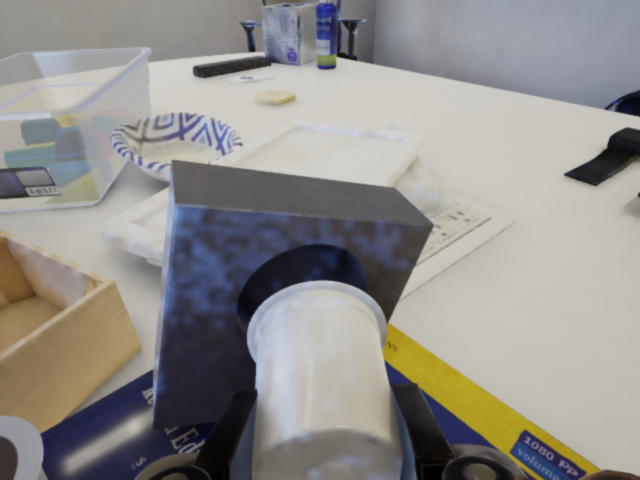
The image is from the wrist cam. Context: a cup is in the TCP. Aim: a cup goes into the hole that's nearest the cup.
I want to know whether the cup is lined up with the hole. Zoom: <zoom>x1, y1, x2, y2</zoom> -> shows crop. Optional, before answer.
<zoom>130, 150, 460, 480</zoom>
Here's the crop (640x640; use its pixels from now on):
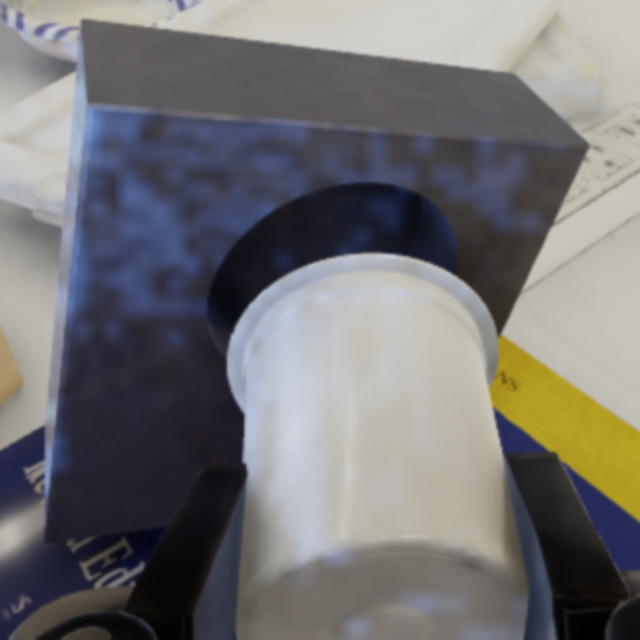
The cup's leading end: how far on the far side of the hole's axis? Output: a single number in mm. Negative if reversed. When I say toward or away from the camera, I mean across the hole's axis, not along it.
+3.5
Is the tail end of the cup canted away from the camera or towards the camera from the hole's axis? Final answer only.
towards
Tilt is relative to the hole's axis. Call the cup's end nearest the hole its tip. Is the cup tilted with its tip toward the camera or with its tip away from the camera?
It's tilted 9° with its tip away from the camera.
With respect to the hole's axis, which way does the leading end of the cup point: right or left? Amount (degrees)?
13 degrees right
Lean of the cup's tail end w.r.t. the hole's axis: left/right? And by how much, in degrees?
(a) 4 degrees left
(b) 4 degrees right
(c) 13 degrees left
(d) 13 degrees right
c
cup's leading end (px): (364, 363)
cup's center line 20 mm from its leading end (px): (371, 457)
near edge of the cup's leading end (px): (323, 258)
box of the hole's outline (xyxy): [206, 182, 457, 385]
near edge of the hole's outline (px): (297, 197)
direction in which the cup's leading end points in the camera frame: [-0.06, -0.51, 0.86]
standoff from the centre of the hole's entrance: 14.9 mm
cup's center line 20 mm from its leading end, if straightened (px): (404, 458)
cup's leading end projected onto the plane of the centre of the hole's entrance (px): (339, 306)
